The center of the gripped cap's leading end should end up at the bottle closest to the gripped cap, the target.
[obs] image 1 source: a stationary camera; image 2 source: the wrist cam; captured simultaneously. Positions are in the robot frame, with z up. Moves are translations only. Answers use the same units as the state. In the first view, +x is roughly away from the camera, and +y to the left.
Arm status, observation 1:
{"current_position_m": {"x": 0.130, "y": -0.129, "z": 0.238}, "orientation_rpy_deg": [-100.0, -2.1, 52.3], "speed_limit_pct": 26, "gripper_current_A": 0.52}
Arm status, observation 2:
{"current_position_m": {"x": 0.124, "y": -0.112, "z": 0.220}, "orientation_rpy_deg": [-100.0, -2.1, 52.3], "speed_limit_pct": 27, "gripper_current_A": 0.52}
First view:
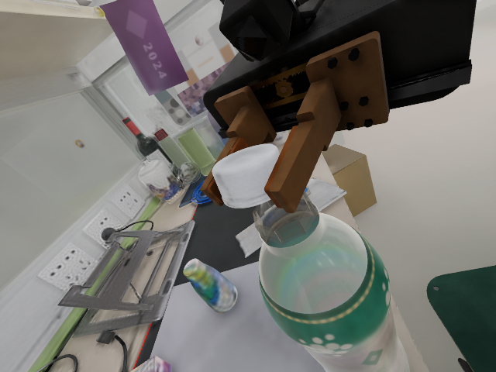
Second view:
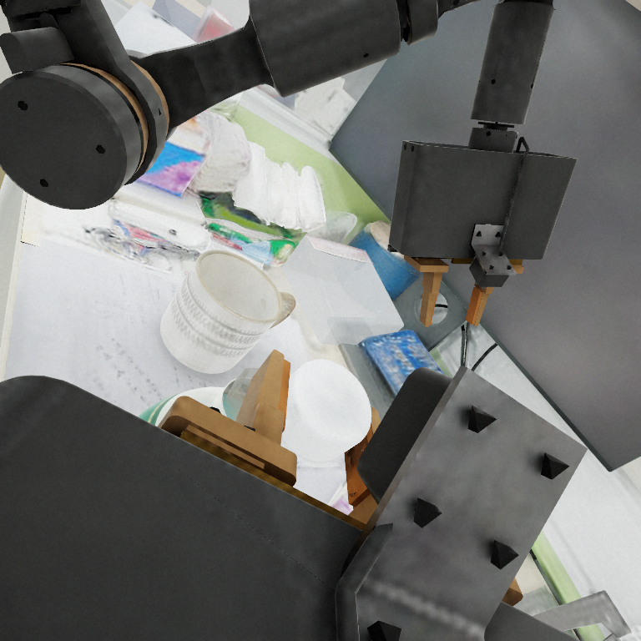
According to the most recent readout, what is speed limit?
27%
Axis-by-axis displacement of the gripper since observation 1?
{"x": -0.006, "y": 0.017, "z": -0.018}
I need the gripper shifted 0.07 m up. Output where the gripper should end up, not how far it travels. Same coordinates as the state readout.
{"x": 0.124, "y": -0.112, "z": 0.290}
